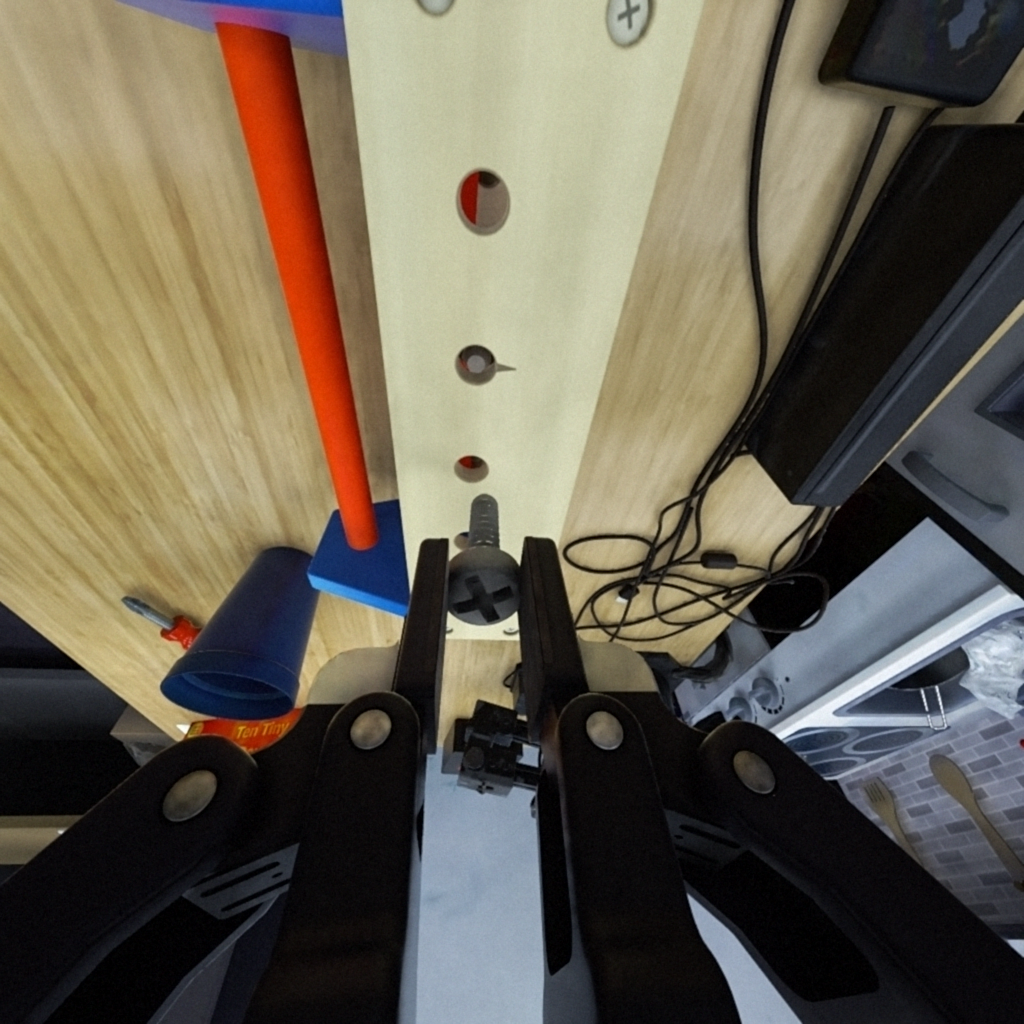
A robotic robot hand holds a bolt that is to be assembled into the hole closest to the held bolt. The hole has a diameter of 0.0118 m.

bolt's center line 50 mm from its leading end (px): [482, 600]
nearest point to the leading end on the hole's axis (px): [469, 503]
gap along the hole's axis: 19 mm
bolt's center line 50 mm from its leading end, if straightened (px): [481, 632]
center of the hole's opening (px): [471, 469]
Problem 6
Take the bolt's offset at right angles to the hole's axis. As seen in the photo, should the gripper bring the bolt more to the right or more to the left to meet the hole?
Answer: It should bring it more to the left.
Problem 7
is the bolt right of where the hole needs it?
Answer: yes
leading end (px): [484, 500]
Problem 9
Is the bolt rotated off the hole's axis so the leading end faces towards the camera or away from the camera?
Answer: away
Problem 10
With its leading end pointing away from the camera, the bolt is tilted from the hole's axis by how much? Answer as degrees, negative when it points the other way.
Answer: 14
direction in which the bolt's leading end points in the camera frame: [-0.05, -0.49, 0.87]
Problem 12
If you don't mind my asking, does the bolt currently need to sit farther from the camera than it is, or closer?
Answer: farther
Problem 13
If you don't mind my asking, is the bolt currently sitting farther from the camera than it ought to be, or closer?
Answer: closer
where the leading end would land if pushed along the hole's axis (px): [485, 466]
